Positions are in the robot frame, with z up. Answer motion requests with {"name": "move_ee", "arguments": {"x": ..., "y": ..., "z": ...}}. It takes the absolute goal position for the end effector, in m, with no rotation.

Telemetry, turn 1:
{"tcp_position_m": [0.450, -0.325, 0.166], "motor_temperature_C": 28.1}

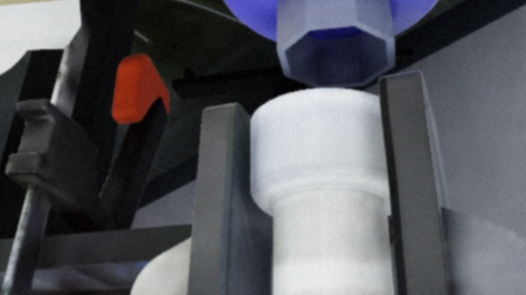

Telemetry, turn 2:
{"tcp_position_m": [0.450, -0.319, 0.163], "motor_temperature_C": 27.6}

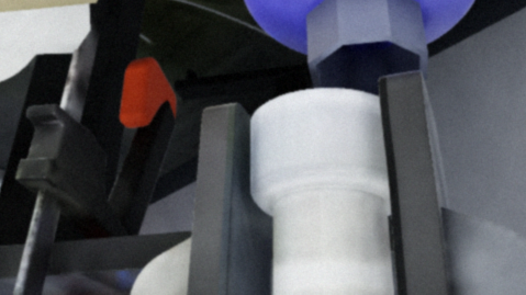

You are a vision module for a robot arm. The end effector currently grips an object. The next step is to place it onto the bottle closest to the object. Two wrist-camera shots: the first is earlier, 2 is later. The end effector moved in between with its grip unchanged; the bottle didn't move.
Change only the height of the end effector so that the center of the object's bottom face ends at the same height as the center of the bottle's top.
{"name": "move_ee", "arguments": {"x": 0.450, "y": -0.319, "z": 0.154}}
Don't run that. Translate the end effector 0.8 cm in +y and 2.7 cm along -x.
{"name": "move_ee", "arguments": {"x": 0.423, "y": -0.311, "z": 0.163}}
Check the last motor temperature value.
27.6 C
